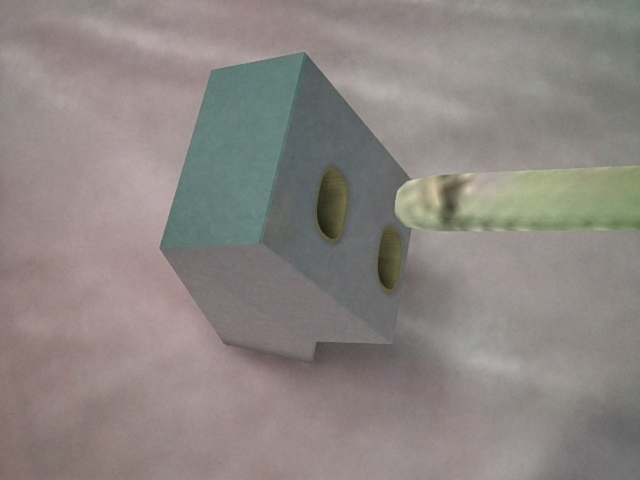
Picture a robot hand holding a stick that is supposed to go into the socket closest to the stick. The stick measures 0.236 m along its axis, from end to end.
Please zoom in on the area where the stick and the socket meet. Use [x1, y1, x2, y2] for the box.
[260, 30, 640, 410]
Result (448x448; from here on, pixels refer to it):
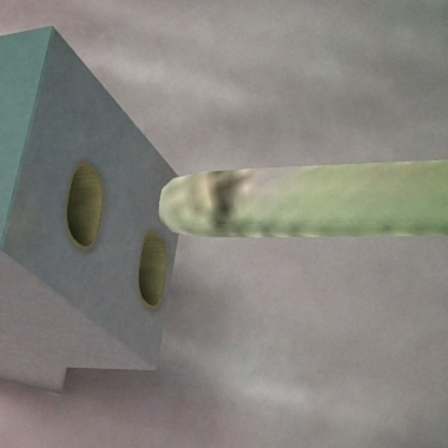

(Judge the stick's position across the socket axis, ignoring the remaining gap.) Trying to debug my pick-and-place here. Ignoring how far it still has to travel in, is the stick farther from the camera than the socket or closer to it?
Closer

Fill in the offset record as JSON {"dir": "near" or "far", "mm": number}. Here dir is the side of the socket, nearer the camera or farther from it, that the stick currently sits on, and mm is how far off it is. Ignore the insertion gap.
{"dir": "near", "mm": 1.1}
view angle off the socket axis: 59.5°
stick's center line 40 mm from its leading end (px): [347, 200]
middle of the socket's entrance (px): [84, 205]
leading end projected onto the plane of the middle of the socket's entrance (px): [82, 211]

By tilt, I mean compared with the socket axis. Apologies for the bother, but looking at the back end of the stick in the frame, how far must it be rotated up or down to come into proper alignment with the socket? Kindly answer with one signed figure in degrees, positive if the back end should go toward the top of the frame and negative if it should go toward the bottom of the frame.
+2.3°
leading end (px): [164, 205]

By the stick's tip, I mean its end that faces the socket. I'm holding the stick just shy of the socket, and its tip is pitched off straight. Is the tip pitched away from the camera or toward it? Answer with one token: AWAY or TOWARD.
TOWARD

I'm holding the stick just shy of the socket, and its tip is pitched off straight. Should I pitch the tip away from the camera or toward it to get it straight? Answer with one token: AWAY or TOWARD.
AWAY
